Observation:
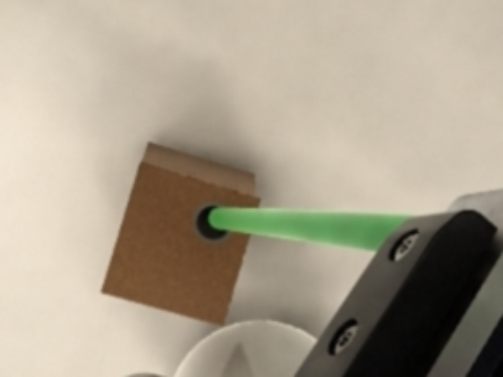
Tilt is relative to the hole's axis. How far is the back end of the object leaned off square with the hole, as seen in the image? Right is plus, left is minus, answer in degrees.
8°

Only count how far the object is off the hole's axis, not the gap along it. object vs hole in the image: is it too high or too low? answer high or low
high
